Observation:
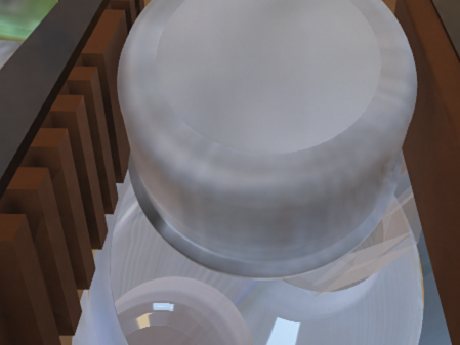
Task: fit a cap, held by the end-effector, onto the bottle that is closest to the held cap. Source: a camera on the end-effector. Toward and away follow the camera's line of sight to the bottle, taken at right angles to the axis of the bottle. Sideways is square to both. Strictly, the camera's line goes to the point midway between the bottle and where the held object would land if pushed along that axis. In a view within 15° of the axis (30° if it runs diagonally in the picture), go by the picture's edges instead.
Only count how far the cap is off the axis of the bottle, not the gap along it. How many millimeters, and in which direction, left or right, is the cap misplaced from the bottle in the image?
9 mm, left

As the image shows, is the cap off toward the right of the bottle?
No

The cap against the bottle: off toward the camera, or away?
toward the camera

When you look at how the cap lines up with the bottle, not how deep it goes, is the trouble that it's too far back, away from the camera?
No

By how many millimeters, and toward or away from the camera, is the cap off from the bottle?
8 mm toward the camera.

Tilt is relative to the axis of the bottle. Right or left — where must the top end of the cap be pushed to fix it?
It must be pushed to the right.

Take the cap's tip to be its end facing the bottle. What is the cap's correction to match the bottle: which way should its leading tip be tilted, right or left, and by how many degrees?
Left, 12 degrees
